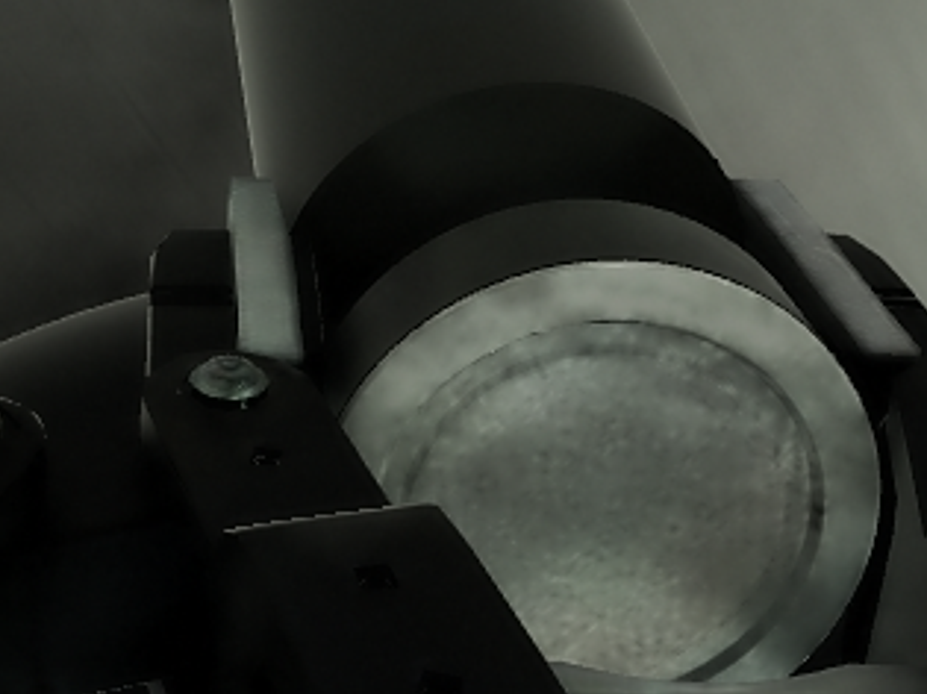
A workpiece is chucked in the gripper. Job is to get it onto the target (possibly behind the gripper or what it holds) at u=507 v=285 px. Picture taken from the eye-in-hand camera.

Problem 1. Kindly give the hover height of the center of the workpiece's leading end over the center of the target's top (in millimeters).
18.6
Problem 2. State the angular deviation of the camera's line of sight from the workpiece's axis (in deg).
30
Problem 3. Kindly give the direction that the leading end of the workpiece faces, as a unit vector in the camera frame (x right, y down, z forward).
[0.01, -0.37, 0.93]
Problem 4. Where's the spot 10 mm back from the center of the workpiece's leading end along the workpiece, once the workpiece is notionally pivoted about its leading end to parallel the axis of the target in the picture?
[589, 529]
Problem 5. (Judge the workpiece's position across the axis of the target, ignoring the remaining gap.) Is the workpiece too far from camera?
Yes
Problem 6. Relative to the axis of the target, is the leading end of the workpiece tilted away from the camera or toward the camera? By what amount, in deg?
13 deg away
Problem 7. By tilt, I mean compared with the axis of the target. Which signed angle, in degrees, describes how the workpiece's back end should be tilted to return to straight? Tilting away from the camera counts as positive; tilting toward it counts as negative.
+13°
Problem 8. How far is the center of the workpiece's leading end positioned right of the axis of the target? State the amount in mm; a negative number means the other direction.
+0.2
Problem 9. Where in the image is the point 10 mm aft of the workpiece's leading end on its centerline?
[585, 505]
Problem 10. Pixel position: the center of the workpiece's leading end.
[560, 441]
